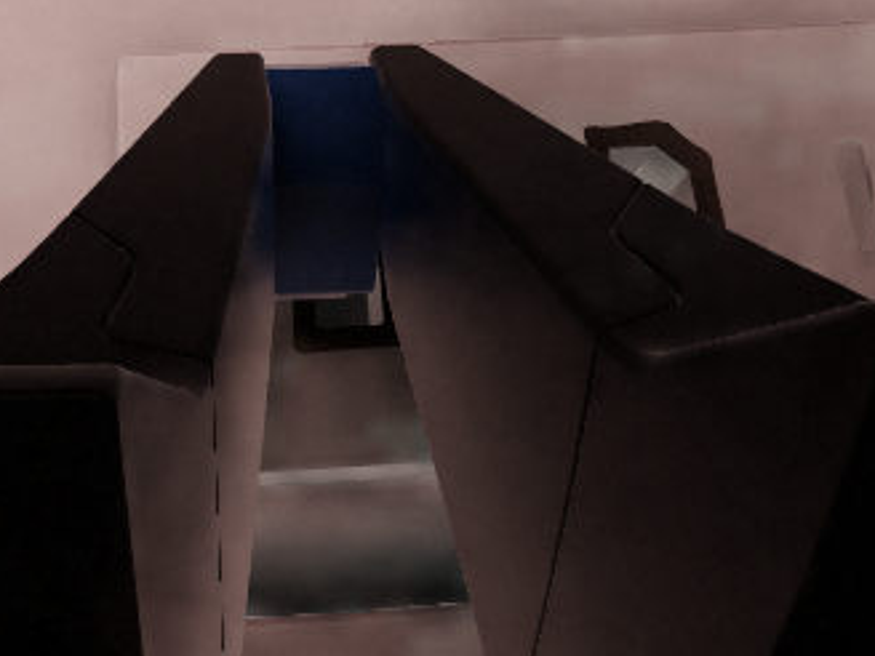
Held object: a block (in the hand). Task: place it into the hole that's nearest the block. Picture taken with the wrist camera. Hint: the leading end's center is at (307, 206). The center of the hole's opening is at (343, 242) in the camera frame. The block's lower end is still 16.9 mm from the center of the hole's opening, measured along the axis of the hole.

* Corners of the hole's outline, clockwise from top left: (303, 162), (369, 159), (385, 324), (315, 328)
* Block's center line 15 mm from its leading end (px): (317, 163)
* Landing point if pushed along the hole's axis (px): (295, 262)
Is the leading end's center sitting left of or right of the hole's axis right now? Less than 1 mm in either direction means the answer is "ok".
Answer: Left
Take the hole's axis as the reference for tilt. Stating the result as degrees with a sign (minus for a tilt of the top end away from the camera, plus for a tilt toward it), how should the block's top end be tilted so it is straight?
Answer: -7°
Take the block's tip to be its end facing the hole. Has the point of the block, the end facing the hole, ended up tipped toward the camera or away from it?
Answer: Away from it
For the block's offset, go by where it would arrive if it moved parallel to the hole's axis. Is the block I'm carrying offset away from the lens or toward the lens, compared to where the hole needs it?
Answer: It's offset toward the lens.
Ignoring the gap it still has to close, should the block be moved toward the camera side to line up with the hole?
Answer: No
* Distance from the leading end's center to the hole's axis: 5.9 mm
